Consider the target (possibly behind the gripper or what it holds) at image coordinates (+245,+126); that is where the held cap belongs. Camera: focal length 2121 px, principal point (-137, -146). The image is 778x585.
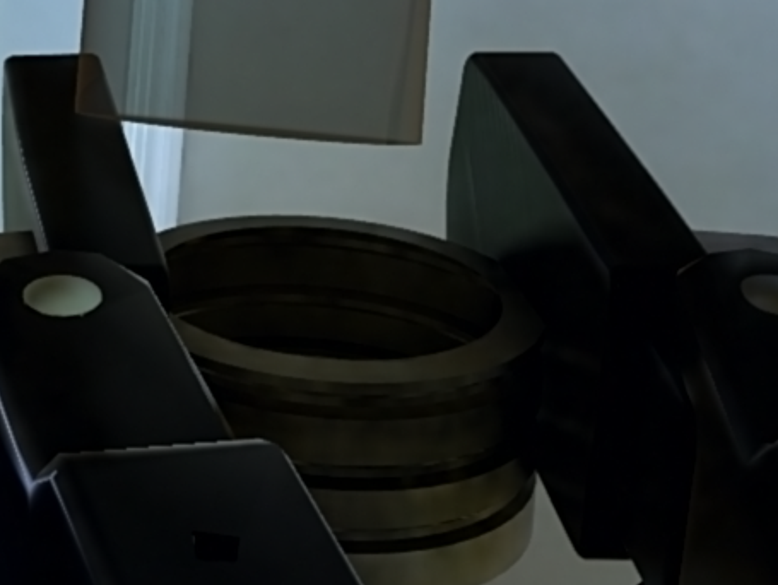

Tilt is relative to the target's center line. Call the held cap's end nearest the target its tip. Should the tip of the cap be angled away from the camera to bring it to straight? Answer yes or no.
yes
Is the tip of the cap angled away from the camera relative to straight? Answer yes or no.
no
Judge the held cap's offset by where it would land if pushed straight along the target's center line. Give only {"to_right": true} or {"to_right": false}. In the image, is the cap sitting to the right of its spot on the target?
{"to_right": true}
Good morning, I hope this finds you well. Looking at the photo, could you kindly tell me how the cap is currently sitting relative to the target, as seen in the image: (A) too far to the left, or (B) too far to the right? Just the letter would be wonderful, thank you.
B
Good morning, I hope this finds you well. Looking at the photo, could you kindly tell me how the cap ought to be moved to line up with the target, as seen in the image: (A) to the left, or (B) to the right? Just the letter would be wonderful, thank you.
A
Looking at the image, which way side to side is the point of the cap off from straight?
Left
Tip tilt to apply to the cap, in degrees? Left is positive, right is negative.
-2°
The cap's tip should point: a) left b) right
b
